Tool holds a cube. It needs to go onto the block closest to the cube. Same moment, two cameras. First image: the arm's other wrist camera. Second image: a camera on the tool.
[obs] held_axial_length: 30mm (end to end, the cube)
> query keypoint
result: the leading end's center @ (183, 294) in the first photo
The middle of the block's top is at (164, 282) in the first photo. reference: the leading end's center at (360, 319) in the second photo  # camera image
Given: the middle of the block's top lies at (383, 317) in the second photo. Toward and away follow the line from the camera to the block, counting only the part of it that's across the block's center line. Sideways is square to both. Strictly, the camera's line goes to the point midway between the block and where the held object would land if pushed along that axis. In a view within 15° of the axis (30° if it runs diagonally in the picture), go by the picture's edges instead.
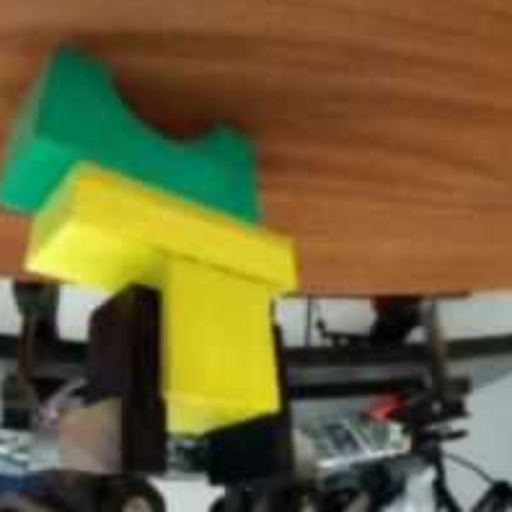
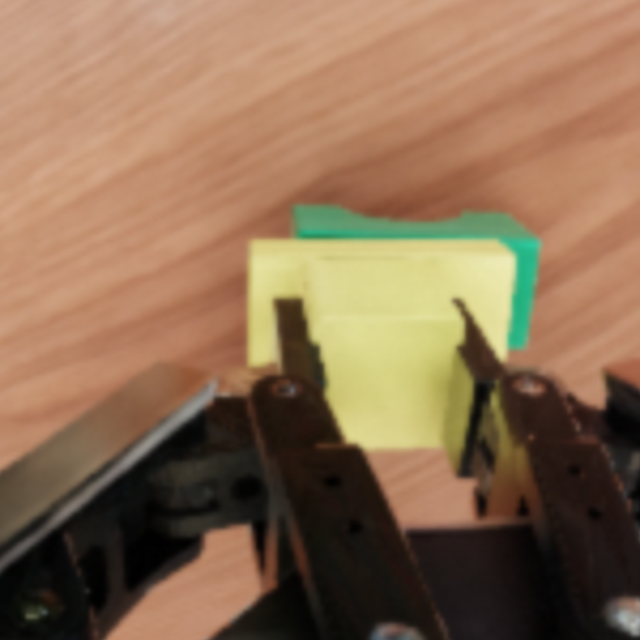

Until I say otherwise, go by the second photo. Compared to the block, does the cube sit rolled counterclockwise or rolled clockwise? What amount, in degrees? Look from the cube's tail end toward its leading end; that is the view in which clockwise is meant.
clockwise, 0.9 degrees

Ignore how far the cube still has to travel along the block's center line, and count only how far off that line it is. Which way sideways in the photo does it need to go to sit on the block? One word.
right

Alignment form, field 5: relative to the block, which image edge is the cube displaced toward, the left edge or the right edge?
Left edge

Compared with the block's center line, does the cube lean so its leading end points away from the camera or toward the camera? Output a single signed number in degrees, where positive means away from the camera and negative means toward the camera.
-4.9

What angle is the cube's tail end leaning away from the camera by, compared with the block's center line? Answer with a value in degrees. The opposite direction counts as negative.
4.9
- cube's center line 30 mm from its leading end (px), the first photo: (187, 418)
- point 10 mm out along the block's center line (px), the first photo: (163, 322)
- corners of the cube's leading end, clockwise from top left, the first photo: (101, 302), (166, 250), (269, 285), (196, 327)
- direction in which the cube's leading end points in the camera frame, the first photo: [-0.03, -0.79, 0.61]
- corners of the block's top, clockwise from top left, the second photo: (248, 254), (517, 254), (505, 374), (248, 376)
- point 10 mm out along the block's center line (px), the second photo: (390, 333)
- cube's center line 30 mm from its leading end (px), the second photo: (381, 387)
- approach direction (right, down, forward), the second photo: [0.07, -0.25, 0.96]
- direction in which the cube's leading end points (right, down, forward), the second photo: [0.05, -0.33, 0.94]
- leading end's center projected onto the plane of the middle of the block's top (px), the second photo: (359, 316)
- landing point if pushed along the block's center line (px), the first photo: (183, 287)
